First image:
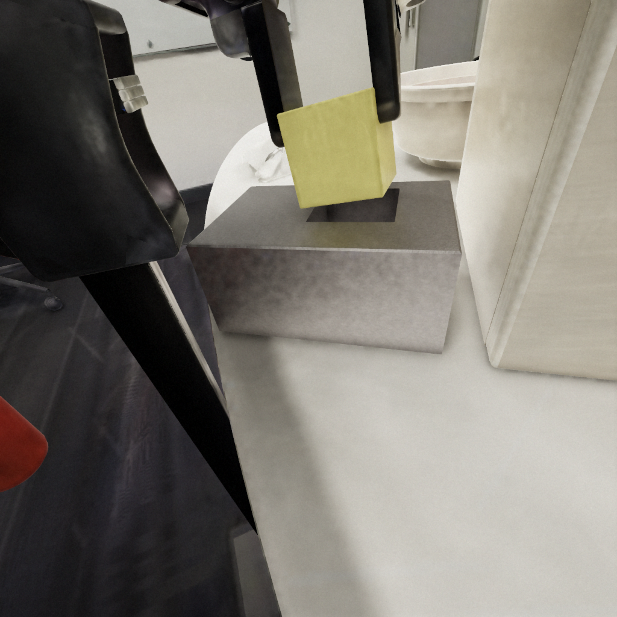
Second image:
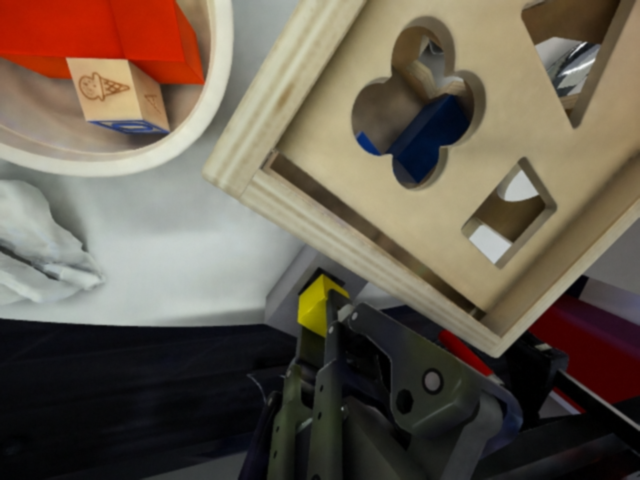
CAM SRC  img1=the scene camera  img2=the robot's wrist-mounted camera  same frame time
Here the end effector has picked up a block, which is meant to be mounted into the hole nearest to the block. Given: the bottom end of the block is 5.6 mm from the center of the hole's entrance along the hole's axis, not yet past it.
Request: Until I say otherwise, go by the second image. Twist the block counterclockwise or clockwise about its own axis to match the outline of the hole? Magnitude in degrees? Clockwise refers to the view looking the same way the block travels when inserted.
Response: Counterclockwise, 4°
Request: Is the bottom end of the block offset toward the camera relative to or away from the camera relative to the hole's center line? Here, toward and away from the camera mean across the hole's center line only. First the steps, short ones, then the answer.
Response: The second image: leading end at (323, 294), hole at (322, 288)
The first image: leading end at (350, 191), hole at (355, 204)
Let g be the gap along the axis, d the offset away from the second image's camera, and s the offset to the right in the second image
s ≈ -0.4 mm
In the second image it looks 4.9 mm out along the axis: 0.57 g + 0.82 d = 4.9
In the first image it looks 4.7 mm out along the axis: 0.93 g - 0.27 d - 0.26 s = 4.7
Solving: g = 5.6 mm, d = 2.1 mm
=> Away
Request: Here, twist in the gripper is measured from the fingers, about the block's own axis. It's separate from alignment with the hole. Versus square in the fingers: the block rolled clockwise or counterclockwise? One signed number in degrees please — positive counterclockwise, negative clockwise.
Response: -5
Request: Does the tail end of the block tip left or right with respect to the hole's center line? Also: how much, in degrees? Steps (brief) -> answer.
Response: Leading end at (323, 294)
20 mm back along its center line: (325, 310)
If it were straight, that would be at (329, 308)
The difference has a component of 4.5 px left
At about 1.3 px/mm, that's 4.5 / 1.3 = 3.5 mm
Its tail end leans asin(3.5 / 20) = 10° that way, so its leading end points right
=> Left, 10°
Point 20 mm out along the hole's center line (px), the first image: (353, 148)
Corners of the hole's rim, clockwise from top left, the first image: (324, 190), (399, 188), (394, 222), (305, 222)
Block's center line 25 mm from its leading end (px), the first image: (337, 115)
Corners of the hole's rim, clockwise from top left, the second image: (318, 266), (345, 282), (325, 308), (297, 294)
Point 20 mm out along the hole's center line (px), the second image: (327, 302)
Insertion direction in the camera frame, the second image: [-0.20, -0.33, 0.92]
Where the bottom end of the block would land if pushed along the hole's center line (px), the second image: (322, 290)
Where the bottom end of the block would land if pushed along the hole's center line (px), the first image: (350, 205)
